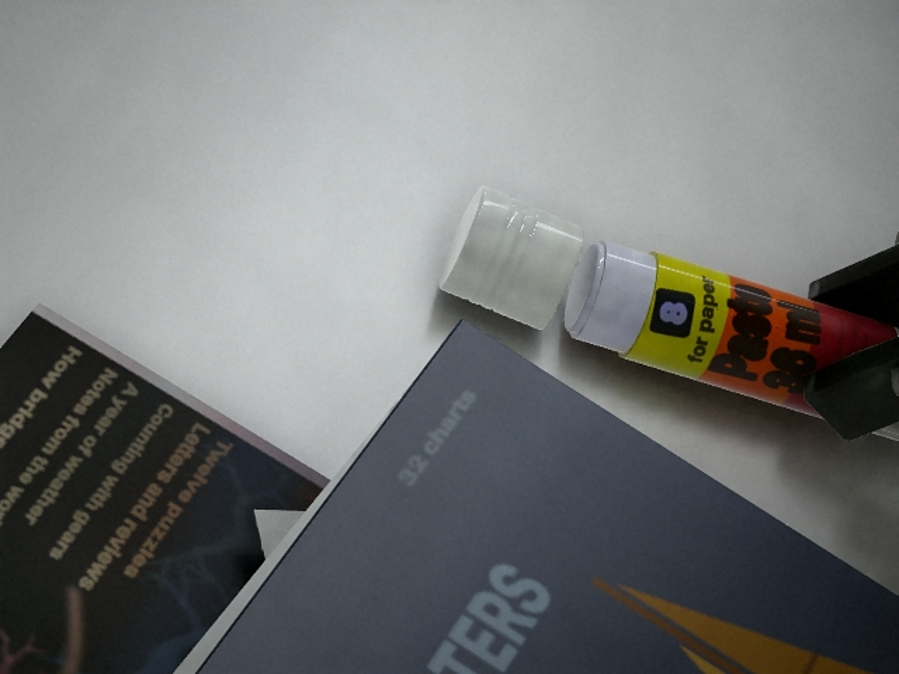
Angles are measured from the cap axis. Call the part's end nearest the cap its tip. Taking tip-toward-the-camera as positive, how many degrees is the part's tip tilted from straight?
4 degrees
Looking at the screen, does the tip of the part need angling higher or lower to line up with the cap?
Higher
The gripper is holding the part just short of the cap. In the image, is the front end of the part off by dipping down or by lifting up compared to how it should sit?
down
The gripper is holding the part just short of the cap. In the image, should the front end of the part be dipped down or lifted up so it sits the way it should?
up
